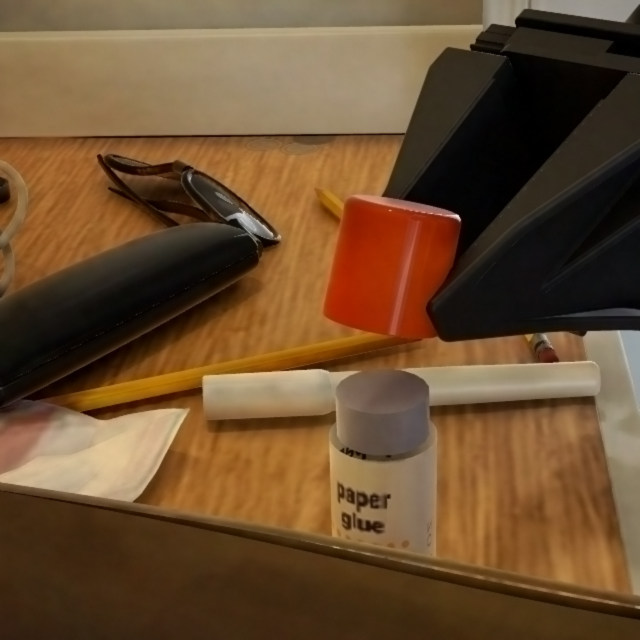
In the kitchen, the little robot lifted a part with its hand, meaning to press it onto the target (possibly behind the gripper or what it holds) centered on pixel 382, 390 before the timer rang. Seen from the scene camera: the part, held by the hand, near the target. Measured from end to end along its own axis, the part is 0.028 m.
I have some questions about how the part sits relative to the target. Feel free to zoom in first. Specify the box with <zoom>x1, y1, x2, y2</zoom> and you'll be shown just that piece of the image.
<zoom>230, 180, 580, 530</zoom>
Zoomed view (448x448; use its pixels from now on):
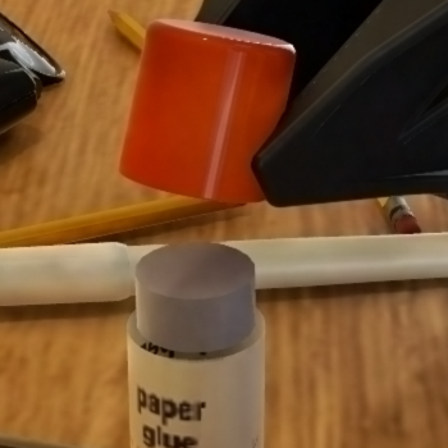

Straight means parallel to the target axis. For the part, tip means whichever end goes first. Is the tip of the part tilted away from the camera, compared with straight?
No

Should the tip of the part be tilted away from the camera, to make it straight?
Yes

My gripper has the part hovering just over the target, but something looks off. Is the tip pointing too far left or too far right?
Too far left.

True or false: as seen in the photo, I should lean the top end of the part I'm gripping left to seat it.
True
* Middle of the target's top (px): [194, 269]
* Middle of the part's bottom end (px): [192, 184]
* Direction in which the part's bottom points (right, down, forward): [-0.17, 0.97, 0.17]
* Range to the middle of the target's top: 31.4 cm
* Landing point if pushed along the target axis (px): [194, 269]
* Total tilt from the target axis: 20°
